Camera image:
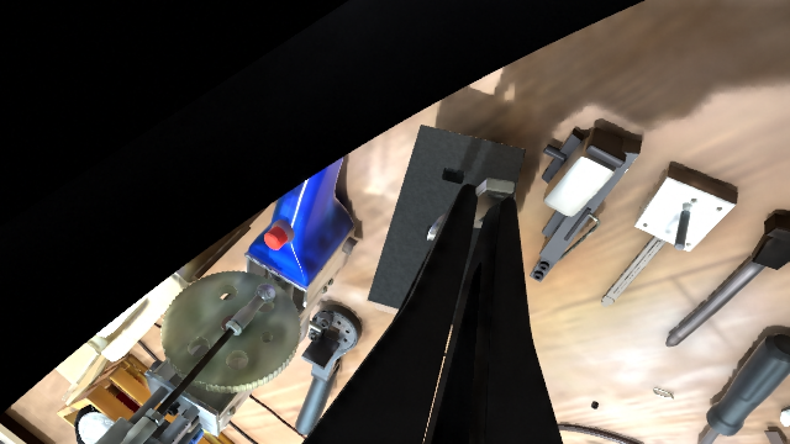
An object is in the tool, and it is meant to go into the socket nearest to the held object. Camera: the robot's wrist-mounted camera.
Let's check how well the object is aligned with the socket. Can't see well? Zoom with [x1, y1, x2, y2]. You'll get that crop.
[380, 180, 510, 310]
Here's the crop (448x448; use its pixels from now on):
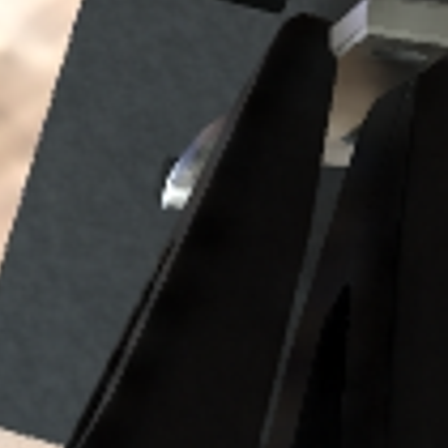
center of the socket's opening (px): (195,186)
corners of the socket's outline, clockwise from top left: (165,153), (239,173), (226,220), (151,200)
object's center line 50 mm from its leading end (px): (235,154)
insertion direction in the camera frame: [0.07, 0.26, 0.96]
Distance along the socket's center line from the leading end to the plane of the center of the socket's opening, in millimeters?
Unclear from nearly end-on: about 0 to 15 mm. A look from the side would help.
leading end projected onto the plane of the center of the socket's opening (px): (183,219)
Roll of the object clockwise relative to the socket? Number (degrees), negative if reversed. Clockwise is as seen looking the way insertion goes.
-8
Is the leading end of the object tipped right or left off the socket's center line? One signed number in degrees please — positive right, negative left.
-6
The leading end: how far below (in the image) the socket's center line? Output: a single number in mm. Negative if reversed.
4.3
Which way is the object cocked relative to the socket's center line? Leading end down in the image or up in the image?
up
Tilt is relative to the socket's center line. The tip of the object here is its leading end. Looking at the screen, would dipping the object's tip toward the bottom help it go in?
Yes
